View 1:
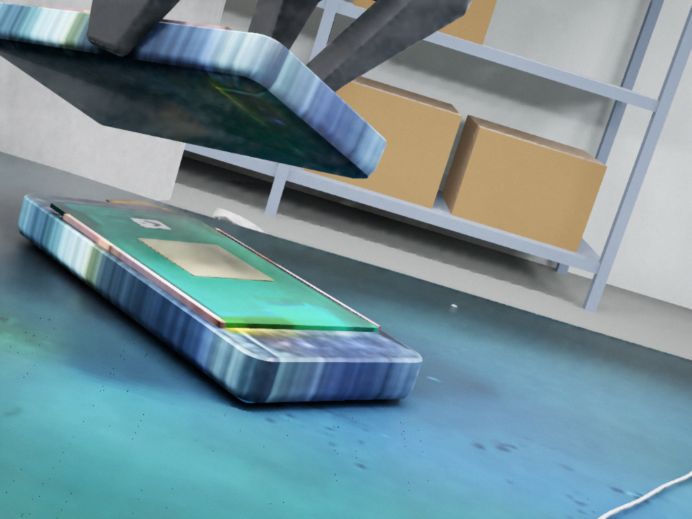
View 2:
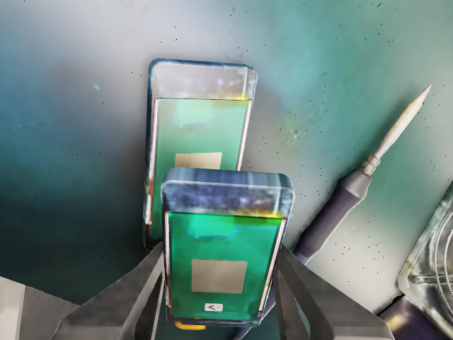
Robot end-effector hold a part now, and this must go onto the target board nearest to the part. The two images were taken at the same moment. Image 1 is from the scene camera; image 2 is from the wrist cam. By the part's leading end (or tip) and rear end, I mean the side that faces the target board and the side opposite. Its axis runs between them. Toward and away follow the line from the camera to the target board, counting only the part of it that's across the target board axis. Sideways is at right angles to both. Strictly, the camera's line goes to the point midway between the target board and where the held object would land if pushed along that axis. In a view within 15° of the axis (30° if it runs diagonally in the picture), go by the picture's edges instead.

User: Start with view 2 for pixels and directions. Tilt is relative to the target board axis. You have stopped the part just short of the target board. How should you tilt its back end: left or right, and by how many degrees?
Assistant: Right, 23.6°
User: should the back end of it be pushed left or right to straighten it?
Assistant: right
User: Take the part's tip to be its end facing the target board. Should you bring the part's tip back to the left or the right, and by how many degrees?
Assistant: The left, 23.6°
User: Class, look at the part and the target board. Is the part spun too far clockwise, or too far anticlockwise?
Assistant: anticlockwise
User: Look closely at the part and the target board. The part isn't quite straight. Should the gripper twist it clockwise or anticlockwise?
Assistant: clockwise
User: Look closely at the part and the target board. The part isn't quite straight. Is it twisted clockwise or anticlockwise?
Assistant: anticlockwise
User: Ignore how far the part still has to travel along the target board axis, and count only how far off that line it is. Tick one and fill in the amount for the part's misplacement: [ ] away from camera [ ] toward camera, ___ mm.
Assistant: Away from camera, 27.5 mm
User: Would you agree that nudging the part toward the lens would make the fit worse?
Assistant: No
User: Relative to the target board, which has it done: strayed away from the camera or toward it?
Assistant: away
